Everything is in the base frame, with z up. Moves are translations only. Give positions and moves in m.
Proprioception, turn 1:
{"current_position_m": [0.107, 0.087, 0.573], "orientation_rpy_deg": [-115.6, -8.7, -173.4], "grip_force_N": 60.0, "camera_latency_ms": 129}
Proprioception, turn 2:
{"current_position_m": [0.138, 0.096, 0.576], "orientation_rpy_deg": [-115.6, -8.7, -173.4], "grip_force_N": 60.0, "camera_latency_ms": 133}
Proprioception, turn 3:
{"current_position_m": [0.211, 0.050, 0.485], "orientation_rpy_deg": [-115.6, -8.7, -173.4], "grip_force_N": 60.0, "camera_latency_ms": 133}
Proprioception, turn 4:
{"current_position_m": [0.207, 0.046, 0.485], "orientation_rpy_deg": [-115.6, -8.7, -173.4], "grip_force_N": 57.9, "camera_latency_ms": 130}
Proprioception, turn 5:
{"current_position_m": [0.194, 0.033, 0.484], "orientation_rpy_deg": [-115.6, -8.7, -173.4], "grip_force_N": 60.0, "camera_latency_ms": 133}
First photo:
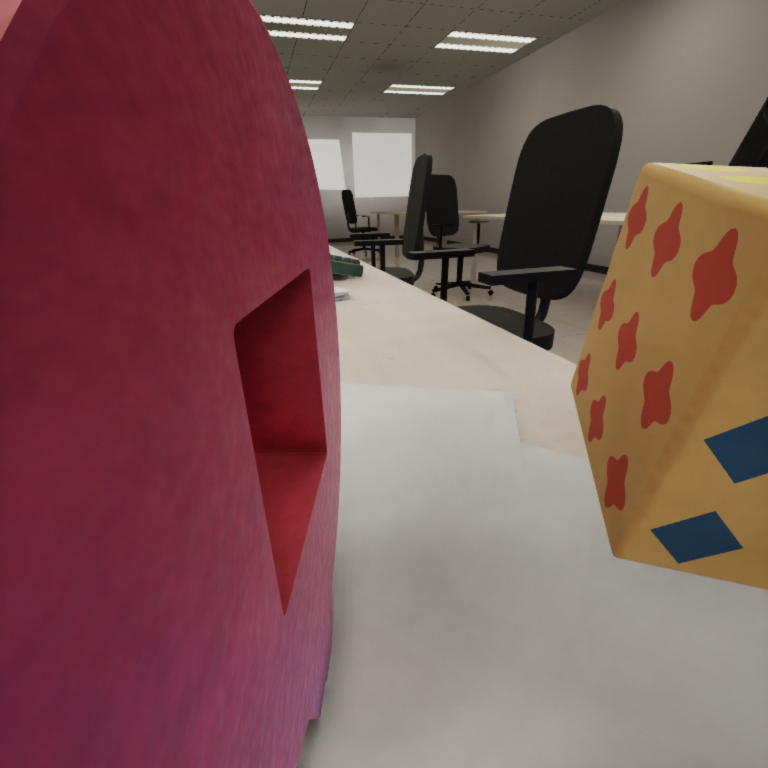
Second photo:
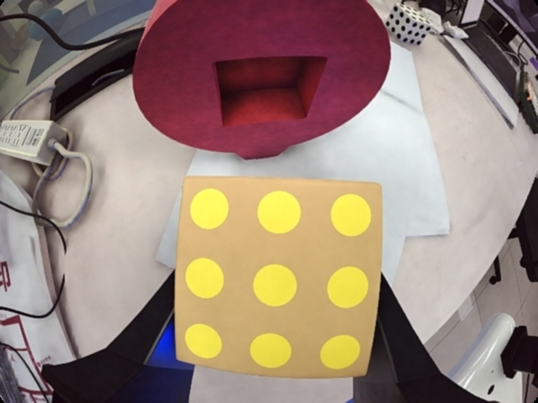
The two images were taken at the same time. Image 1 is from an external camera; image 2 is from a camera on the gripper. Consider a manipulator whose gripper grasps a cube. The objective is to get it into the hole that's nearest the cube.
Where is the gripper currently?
[0.194, 0.033, 0.484]
